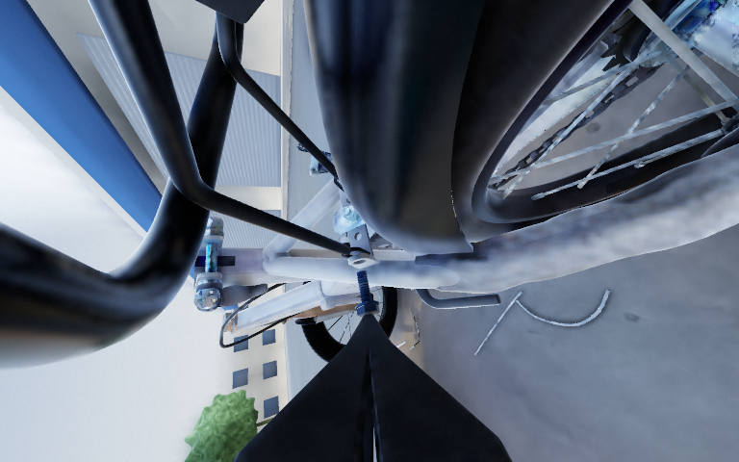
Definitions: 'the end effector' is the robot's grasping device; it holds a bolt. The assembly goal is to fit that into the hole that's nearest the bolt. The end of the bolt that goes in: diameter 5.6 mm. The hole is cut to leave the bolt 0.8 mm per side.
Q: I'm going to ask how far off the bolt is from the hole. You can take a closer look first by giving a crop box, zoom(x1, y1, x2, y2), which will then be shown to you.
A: zoom(310, 210, 410, 310)
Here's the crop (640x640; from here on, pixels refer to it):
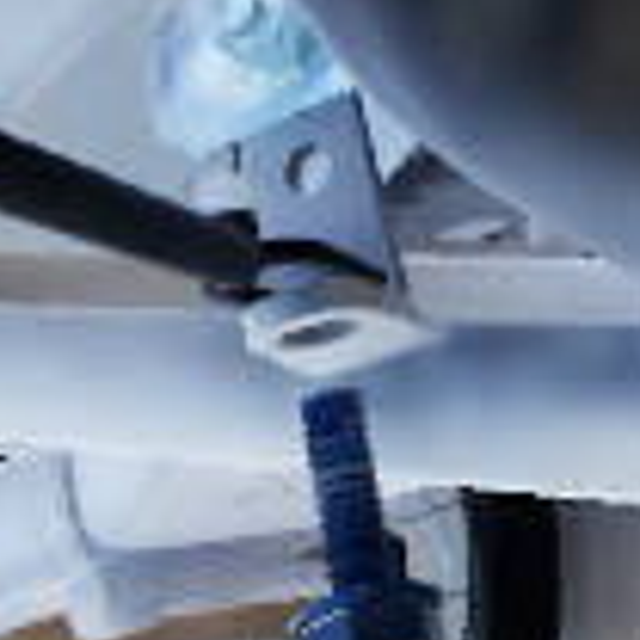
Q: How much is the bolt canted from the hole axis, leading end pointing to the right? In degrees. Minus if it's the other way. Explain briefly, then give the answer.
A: Leading end at [330, 402]
10 mm back along its center line: [350, 517]
If it were straight, that would be at [353, 521]
The difference has a component of 2.2 px to the left
At about 12.31 px/mm, that's 2.2 / 12.31 = 0.2 mm
Its rear end leans asin(0.2 / 10) = 1° that way, so its leading end points to the right
So: 1
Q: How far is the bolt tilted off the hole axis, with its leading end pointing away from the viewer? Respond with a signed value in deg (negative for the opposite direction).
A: 8
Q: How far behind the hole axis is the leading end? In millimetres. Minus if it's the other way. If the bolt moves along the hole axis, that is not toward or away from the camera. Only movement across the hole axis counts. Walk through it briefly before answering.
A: Leading end at [330, 402], hole at [318, 333]
Gap along the axis ≈ 6.3 mm
Pushed straight in, it lands at [315, 332]
Its miss has a component of 1.5 px toward the viewer
Scale that way ≈ 3.3 px/mm
Offset = 1.5 / 3.3 = 0.5 mm
So: -0.5
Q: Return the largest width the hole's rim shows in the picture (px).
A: 83
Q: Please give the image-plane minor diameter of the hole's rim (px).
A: 24
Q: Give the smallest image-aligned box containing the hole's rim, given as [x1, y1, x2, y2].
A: [278, 319, 359, 347]
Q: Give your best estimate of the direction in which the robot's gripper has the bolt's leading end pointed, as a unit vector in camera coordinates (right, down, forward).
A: [-0.19, -0.83, 0.53]
